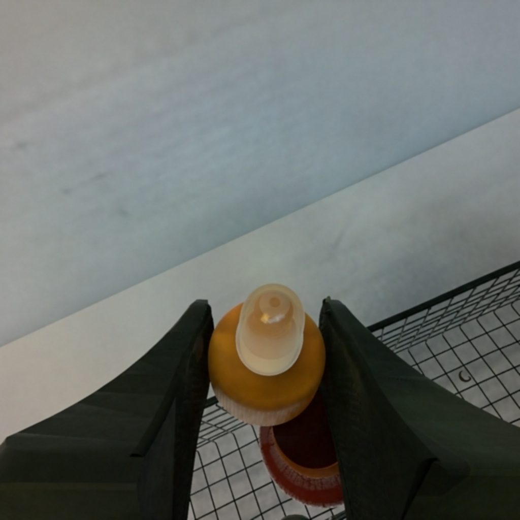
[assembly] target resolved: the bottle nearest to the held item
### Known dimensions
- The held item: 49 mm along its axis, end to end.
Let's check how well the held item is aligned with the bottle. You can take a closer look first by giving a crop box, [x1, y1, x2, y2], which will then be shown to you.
[110, 200, 430, 520]
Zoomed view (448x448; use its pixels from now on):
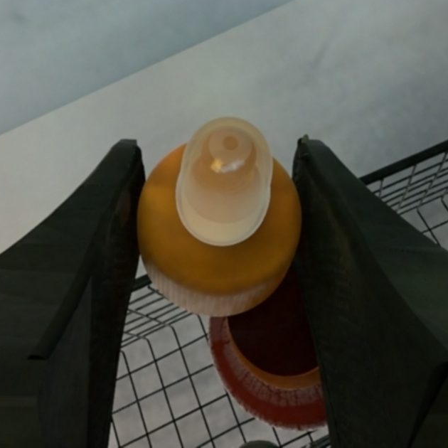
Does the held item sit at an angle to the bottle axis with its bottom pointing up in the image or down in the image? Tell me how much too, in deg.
1° down
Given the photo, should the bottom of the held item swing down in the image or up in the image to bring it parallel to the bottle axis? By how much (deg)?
1° up
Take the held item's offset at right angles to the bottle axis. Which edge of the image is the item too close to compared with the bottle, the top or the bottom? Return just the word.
top
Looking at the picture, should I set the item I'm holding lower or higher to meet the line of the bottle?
lower
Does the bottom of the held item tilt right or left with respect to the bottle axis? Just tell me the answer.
left
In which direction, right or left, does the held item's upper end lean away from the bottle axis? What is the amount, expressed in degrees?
12° right
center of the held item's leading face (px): (216,233)
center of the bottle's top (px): (283,310)
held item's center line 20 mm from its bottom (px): (219,202)
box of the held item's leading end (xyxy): [139, 162, 292, 317]
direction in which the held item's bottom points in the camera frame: [-0.02, 0.52, 0.85]
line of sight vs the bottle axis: 8°
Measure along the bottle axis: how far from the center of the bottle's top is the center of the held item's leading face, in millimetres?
Hard to tell when looking along the axis: roughly 2 to 15 mm. A look from the side would help.
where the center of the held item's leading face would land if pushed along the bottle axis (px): (225,246)
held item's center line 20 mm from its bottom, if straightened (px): (196,205)
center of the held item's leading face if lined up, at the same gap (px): (278,302)
